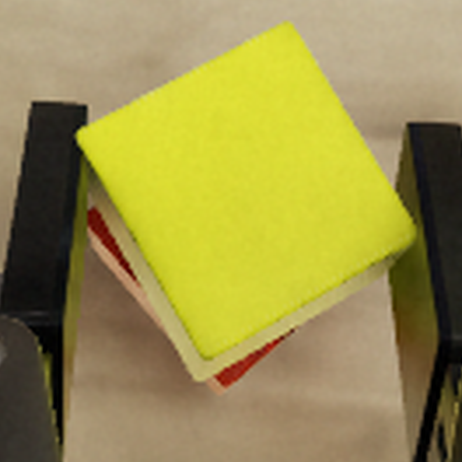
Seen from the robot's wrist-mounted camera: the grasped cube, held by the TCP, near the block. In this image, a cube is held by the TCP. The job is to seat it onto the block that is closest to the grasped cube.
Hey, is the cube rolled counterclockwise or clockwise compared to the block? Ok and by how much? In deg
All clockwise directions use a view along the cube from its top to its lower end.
10 degrees clockwise
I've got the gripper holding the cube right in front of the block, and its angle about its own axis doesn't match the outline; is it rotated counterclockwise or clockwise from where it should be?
It's rotated 10° clockwise from where it should be.
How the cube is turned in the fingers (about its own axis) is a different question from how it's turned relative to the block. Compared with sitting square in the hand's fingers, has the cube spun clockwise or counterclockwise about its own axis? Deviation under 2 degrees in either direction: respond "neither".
Counterclockwise
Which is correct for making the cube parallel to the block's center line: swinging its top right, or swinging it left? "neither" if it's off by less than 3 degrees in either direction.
neither
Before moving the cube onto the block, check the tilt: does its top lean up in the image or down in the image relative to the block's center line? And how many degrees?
2 degrees up
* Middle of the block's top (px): x=237, y=230
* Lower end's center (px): x=235, y=231
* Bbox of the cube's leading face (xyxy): [84, 85, 384, 385]
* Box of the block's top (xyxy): [78, 78, 393, 391]
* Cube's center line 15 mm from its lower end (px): x=241, y=208
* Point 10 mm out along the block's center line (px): x=241, y=219
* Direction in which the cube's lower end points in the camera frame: [-0.10, 0.26, 0.96]
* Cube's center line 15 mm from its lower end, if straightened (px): x=240, y=213
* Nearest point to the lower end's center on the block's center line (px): x=237, y=229
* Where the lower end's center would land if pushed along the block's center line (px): x=234, y=232
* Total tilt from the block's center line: 2 degrees
